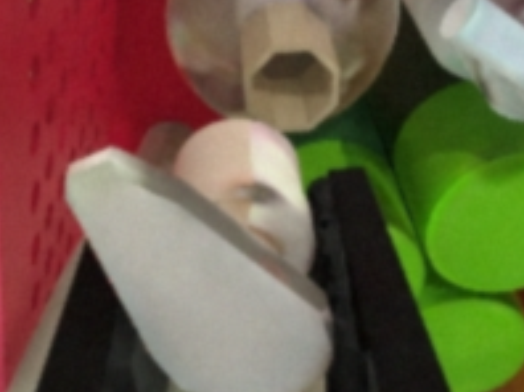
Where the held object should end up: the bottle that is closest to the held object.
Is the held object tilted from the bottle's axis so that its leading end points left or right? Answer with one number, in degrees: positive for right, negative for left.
-0.3

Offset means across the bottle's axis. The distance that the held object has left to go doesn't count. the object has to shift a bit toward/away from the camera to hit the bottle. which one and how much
toward, 7 mm

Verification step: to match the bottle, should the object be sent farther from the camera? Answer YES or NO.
NO
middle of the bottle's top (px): (292, 89)
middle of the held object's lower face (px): (236, 175)
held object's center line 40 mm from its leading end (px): (247, 325)
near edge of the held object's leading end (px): (228, 119)
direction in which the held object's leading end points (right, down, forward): [-0.04, -0.66, 0.75]
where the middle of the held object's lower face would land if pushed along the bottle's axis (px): (234, 130)
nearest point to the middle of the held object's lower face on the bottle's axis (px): (300, 132)
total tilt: 0.6°
